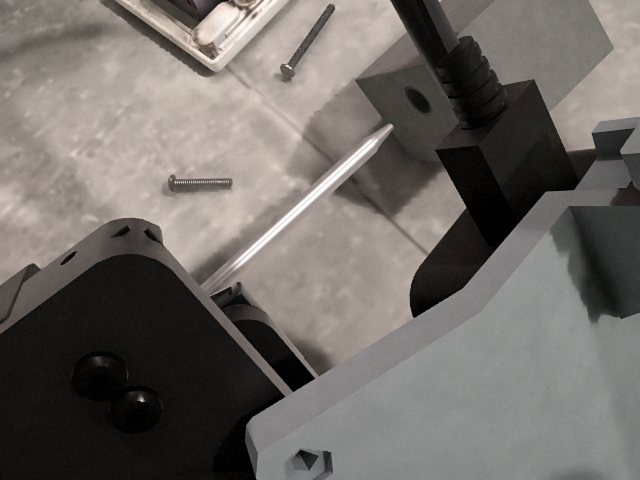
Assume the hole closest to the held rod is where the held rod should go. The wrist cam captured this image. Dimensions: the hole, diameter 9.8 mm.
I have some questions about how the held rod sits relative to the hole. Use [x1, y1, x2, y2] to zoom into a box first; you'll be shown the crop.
[320, 40, 460, 180]
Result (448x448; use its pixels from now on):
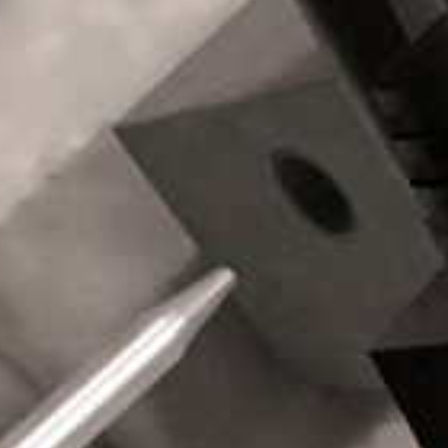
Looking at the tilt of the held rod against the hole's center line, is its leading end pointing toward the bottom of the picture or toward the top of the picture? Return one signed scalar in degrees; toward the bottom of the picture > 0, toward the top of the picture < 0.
1
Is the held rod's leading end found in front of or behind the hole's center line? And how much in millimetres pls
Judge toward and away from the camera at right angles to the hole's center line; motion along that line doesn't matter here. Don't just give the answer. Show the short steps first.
Leading end at (226, 276), hole at (315, 195)
Gap along the axis ≈ 12.4 mm
Pushed straight in, it lands at (314, 193)
Its miss has a component of 0.4 px toward the viewer
Scale that way ≈ 4.21 px/mm
Offset = 0.4 / 4.21 = 0.1 mm
Final answer: in front, 0.1 mm
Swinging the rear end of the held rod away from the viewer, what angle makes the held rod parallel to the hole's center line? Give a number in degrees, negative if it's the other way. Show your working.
Leading end at (226, 276)
20 mm back along its center line: (86, 403)
If it were straight, that would be at (82, 411)
The difference has a component of 7.0 px toward the viewer
At about 2.7 px/mm, that's 7.0 / 2.7 = 2.6 mm
Its rear end leans asin(2.6 / 20) = 7° that way, so its leading end points away from the viewer
Final answer: 7
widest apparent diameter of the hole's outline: 99 px
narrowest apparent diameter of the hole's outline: 41 px
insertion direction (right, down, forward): [0.71, -0.68, 0.15]
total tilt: 7°
